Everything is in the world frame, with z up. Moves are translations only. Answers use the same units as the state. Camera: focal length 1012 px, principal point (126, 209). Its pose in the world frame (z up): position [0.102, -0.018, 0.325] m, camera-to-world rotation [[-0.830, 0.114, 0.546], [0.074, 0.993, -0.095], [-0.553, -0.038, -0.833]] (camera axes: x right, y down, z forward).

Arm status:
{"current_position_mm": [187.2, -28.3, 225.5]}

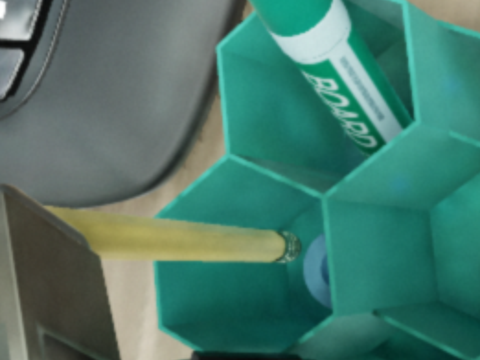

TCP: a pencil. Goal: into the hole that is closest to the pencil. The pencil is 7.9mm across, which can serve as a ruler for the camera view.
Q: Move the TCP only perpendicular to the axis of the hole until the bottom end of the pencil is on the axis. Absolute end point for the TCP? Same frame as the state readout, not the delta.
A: [192.8, -22.7, 225.5]
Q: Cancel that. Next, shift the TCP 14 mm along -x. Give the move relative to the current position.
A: [-14.0, 0.0, 0.0]
